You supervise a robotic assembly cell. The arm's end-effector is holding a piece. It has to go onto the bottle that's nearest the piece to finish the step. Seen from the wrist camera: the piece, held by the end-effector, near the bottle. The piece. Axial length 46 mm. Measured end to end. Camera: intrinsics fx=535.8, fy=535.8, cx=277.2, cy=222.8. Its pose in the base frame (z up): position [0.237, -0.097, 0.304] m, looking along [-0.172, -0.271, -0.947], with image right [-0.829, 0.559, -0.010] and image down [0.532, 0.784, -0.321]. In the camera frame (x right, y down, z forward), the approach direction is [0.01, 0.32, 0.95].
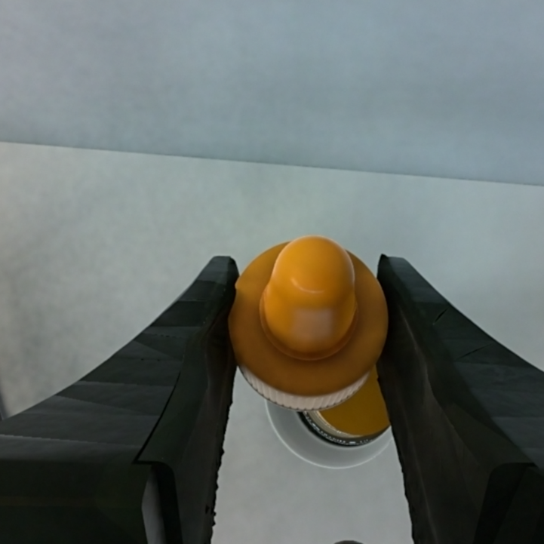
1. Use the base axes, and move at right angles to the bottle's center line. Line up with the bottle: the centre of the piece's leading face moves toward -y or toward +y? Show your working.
Move to the right ≈ 15.5 mm, along [-0.83, 0.56, 0.00]
Move toward the bottom of the picture ≈ 9.5 mm, along [0.56, 0.83, 0.00]
y: 15.5 × 0.56 + 9.5 × 0.83 = 16.6 mm
Final answer: +y

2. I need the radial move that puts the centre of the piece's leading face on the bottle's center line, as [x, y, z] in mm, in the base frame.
[-7.6, 16.5, 0.0]

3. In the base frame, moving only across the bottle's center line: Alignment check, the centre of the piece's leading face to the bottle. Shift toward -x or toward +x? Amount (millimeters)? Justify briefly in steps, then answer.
Move to the right ≈ 15.5 mm, along [-0.83, 0.56, 0.00]
Move toward the bottom of the picture ≈ 9.5 mm, along [0.56, 0.83, 0.00]
x: 15.5 × -0.83 + 9.5 × 0.56 = -7.5 mm
Final answer: -x, 7.5 mm

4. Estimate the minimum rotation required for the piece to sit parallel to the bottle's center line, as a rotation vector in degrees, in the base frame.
[-4, 3, 0]

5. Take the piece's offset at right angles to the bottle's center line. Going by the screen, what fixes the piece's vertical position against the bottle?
Bring it lower

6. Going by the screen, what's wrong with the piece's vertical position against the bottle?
It's high

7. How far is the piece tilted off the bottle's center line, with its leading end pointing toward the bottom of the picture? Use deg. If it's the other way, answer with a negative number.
5

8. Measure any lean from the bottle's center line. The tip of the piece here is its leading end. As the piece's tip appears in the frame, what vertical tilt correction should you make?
Tip tilted up

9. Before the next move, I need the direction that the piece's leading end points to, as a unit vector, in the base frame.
[0.05, 0.07, -1.00]

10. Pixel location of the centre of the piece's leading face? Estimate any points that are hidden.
[304, 334]

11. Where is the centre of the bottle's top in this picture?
[357, 385]

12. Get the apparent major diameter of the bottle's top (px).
98 px

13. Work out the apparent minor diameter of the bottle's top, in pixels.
92 px

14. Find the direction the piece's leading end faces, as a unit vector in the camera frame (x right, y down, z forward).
[0.01, 0.40, 0.92]

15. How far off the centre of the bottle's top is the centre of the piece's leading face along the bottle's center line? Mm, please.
Unclear from nearly end-on: probably 21 to 37 mm. A look from the side would settle it.

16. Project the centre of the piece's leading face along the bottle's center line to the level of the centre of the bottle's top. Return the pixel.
[300, 349]
